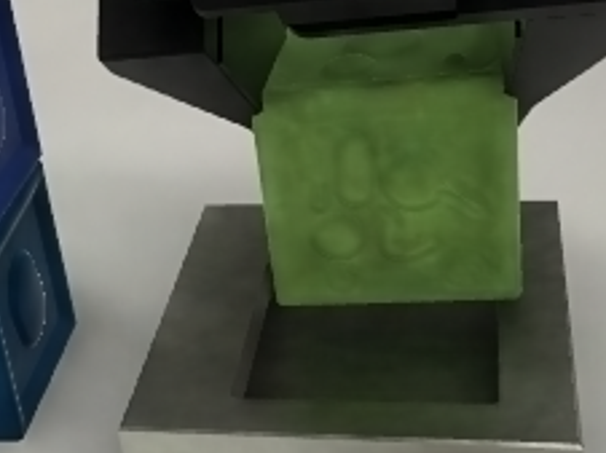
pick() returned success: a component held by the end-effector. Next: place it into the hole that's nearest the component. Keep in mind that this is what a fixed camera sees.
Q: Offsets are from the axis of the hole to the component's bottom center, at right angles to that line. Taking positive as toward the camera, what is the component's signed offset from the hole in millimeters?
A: -28.7 mm

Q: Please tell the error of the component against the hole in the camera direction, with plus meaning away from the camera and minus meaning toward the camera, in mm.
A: +28.7 mm

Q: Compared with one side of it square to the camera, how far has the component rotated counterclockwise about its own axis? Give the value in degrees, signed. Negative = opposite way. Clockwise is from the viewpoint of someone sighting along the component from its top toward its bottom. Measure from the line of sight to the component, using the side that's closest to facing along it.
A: -5

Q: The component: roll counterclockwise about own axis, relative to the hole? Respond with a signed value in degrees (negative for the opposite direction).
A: 1

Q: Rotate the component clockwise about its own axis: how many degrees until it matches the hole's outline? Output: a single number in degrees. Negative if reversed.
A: 1

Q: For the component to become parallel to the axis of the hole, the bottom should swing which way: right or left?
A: left

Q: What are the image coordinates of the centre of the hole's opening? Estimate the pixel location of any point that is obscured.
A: [370, 325]

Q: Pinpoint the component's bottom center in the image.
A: [401, 243]

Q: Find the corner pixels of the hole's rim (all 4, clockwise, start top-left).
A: [266, 261], [497, 260], [500, 406], [228, 397]

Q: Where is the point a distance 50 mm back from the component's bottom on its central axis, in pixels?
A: [386, 50]

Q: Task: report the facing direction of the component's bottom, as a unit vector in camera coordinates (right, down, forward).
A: [0.18, 0.85, 0.50]

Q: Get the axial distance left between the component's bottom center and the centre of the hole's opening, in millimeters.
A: 4.2 mm

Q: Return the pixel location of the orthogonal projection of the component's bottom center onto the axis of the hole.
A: [369, 309]

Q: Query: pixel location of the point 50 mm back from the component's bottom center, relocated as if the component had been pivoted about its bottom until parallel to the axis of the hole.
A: [394, 49]

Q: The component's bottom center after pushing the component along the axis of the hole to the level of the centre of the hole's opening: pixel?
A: [401, 258]

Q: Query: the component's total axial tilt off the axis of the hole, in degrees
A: 2°
